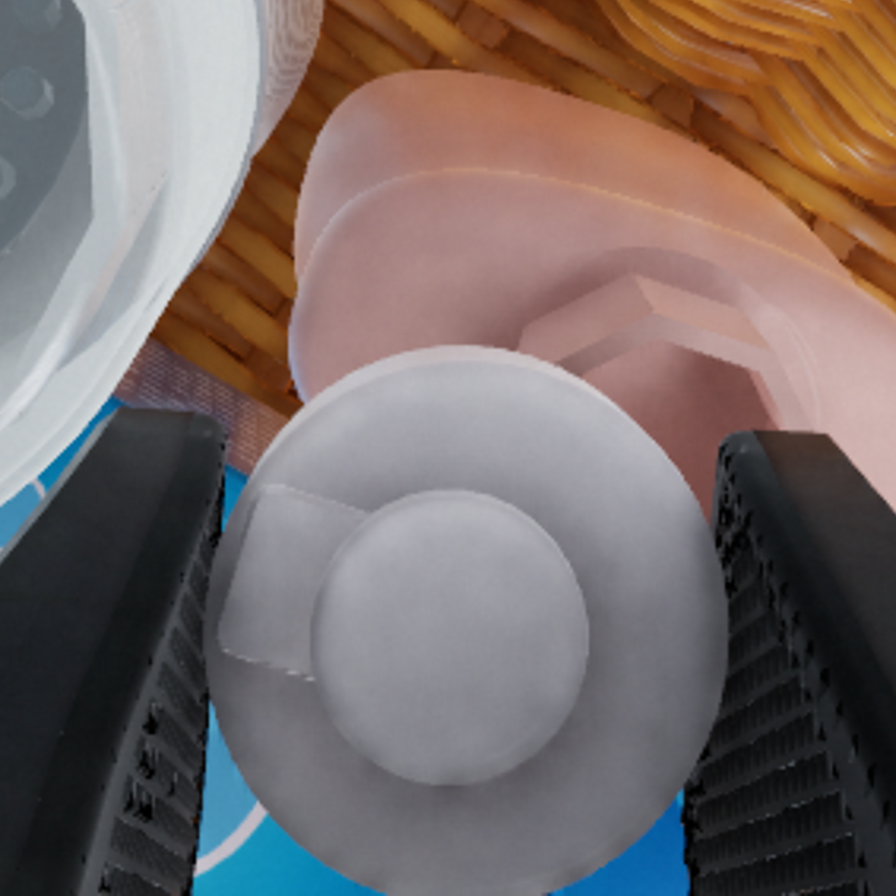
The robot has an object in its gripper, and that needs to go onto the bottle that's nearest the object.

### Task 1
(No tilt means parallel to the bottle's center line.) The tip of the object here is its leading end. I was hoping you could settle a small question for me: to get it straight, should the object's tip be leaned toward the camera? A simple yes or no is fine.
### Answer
Yes
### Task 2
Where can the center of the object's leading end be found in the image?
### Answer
x=459, y=583
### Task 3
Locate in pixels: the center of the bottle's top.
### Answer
x=666, y=482
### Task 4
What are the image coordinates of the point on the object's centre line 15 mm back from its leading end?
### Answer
x=468, y=636
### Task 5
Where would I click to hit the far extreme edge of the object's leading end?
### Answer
x=523, y=820
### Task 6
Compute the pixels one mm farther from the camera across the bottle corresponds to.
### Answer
16.5
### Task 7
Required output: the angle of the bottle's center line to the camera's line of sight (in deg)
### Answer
16.8°
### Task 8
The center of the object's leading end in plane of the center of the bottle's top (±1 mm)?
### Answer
no
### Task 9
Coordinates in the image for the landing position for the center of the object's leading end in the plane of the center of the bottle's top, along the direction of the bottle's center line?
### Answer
x=452, y=509
